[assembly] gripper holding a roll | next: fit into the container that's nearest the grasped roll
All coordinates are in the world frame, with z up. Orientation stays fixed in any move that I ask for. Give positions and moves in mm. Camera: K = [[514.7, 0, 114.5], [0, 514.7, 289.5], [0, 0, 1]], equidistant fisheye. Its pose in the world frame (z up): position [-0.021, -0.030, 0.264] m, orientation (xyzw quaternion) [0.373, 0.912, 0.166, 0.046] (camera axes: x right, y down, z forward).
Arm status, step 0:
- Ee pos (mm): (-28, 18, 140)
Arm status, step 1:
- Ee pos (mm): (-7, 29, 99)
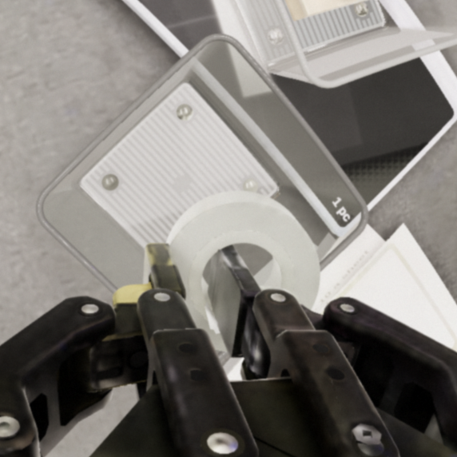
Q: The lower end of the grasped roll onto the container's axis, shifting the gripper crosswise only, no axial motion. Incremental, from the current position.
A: (-7, -17, 0)

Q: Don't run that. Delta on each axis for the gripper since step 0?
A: (21, 11, -41)
